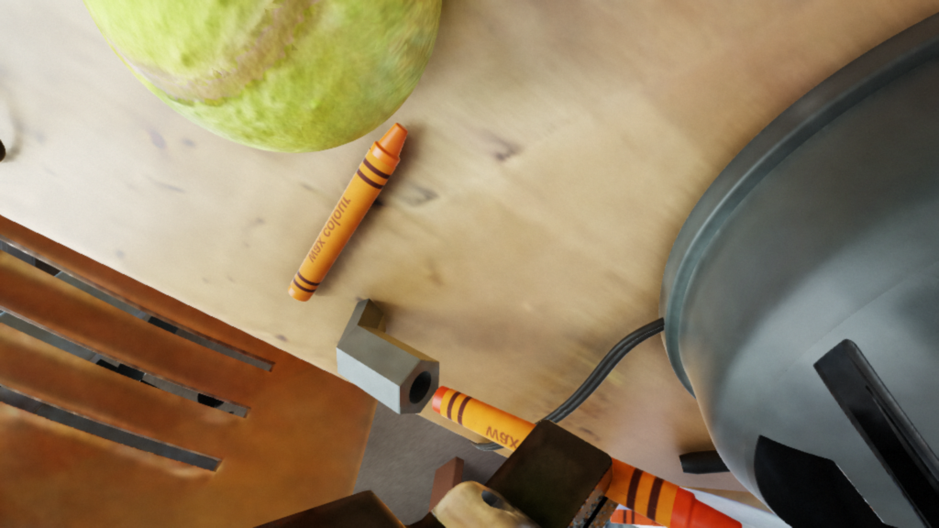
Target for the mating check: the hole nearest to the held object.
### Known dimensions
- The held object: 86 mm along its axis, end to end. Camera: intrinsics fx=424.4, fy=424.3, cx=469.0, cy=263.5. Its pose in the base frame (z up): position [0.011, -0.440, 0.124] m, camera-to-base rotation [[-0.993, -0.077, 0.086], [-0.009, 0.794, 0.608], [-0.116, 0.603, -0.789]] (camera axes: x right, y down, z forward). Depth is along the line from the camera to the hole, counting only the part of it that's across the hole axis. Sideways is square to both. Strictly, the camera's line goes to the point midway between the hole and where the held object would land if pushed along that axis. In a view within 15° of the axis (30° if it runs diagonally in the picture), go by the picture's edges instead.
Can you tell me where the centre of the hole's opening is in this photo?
[420, 387]
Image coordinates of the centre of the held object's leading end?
[438, 398]
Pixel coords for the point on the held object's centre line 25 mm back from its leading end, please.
[498, 425]
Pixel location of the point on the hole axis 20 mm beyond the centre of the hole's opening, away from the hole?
[465, 414]
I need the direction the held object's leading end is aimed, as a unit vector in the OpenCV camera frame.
[-0.75, -0.12, 0.64]
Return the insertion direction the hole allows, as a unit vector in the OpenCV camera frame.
[-0.78, -0.26, 0.57]
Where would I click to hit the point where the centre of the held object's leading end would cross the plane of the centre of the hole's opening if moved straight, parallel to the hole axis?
[419, 386]
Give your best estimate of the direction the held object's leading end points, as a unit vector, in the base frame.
[0.81, 0.30, -0.50]
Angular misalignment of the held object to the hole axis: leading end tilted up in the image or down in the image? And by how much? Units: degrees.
5° down
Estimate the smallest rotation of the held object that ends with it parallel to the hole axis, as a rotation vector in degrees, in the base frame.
[-5, 0, -7]
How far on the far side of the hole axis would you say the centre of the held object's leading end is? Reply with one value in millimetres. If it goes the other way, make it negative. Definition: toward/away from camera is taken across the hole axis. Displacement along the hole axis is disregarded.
-0.6
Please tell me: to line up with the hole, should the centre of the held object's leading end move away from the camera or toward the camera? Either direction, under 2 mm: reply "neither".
neither
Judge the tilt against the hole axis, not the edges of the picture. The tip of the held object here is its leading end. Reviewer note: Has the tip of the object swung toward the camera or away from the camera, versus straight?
The tip has swung 8° away from the camera.
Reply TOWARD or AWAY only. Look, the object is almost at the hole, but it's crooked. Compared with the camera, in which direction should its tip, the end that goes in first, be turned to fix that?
TOWARD
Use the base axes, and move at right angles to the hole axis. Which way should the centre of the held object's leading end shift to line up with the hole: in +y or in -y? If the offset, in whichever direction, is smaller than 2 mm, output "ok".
ok
